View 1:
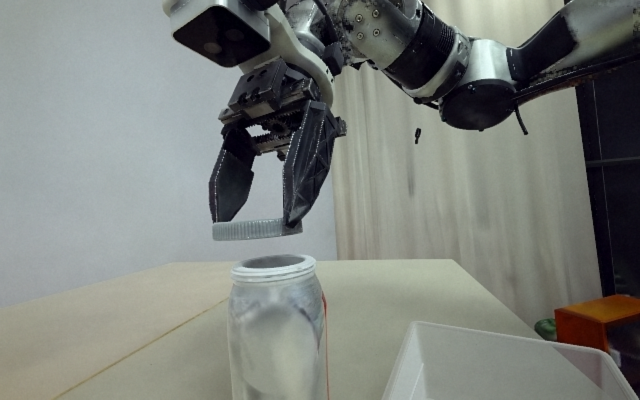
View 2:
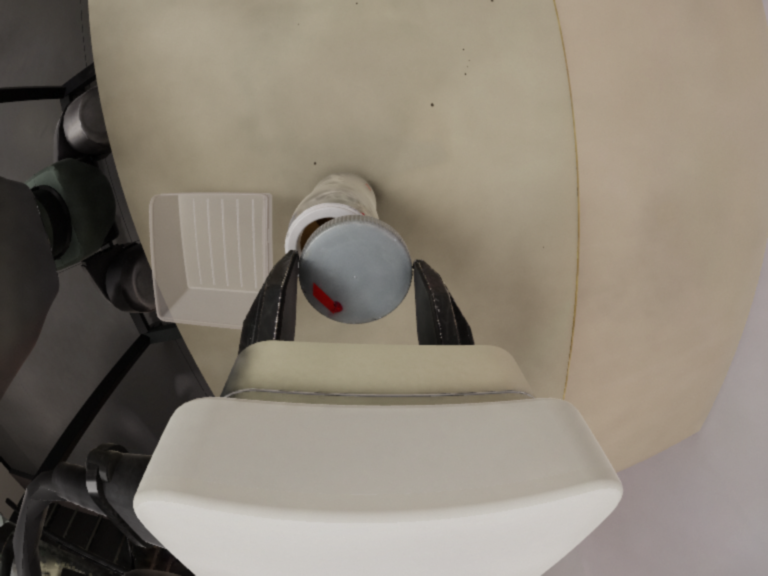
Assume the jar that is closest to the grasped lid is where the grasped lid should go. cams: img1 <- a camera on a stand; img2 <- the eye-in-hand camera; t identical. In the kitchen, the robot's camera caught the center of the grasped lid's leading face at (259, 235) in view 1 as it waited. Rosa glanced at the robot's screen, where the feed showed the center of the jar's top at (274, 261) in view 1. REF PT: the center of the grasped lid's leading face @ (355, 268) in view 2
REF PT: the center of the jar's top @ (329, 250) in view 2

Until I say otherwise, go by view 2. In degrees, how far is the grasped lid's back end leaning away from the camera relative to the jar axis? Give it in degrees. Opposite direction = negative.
1

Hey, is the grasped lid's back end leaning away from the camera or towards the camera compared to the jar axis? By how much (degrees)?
1° away

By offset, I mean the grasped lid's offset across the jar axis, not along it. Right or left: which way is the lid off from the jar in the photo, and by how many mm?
Right, 13.3 mm
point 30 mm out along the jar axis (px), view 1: (271, 206)
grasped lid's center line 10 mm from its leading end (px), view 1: (258, 218)
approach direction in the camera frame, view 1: [0.07, 1.00, -0.04]
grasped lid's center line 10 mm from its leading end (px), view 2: (355, 277)
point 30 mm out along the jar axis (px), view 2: (323, 275)
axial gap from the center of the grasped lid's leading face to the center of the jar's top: 13.3 mm
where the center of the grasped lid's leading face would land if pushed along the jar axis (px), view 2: (356, 258)
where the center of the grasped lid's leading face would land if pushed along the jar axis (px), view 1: (260, 258)

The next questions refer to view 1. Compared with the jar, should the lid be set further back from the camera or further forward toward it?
Further forward

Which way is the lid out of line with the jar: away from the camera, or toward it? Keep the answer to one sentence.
It is out of line away from the camera.

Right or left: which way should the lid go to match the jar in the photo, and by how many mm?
Right, 7.5 mm

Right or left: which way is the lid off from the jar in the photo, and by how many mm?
Left, 7.5 mm
